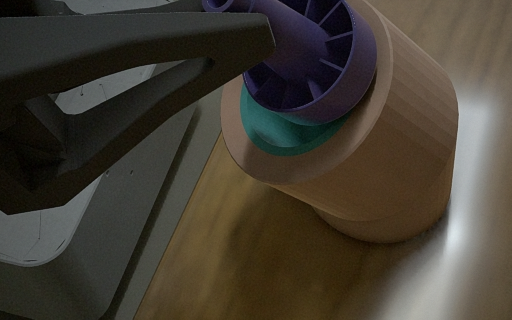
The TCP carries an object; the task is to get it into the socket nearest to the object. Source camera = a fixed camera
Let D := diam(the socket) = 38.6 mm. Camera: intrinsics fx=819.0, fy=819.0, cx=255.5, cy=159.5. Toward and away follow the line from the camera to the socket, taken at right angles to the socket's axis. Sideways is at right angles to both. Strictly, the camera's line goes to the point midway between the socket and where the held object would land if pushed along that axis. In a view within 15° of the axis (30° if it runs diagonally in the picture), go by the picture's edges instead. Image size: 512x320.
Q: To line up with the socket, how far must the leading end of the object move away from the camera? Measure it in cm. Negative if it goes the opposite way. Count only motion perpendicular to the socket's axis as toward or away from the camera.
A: 0.65

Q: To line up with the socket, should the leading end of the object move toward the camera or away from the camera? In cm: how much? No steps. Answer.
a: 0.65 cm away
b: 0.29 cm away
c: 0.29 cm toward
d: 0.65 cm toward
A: a

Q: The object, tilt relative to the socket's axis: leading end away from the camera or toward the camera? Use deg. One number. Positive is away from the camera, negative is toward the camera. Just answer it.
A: 4

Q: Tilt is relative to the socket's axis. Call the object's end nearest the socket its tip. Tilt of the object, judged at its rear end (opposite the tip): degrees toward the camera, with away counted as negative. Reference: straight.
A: 4°
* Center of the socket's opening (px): [299, 84]
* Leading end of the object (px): [324, 68]
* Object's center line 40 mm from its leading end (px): [243, 11]
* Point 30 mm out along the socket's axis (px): [235, 42]
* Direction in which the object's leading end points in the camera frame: [0.56, 0.27, 0.78]
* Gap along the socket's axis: 0.20 cm
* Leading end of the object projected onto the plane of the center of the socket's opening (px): [328, 71]
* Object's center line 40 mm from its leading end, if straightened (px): [236, 6]
